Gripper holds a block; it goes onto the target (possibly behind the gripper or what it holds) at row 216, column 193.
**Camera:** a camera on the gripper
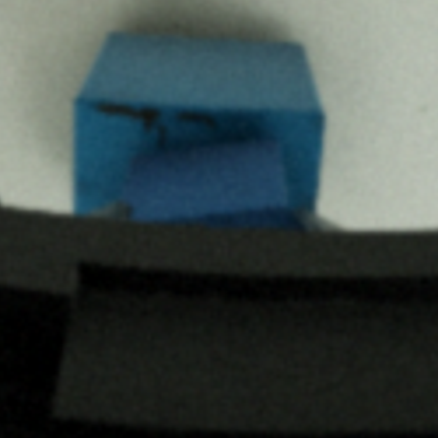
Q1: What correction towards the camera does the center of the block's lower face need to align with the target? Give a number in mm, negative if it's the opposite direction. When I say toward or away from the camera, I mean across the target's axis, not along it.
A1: -2.4

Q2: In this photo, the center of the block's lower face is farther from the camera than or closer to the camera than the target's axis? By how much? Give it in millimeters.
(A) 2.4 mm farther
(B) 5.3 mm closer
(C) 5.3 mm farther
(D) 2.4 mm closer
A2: D

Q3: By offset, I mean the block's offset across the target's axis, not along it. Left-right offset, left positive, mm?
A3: -4.2 mm

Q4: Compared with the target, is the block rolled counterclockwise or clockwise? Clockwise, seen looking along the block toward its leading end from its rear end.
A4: counterclockwise

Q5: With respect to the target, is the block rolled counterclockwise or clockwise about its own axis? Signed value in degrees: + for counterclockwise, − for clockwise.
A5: +11.4

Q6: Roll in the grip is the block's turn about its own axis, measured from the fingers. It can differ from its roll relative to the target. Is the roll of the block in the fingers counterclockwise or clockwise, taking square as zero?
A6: counterclockwise
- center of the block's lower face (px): [214, 209]
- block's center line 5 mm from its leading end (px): [214, 220]
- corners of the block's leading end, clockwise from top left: [131, 154], [277, 137], [294, 258], [155, 273]
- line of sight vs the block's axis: 29.1°
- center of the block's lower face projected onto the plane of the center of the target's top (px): [214, 208]
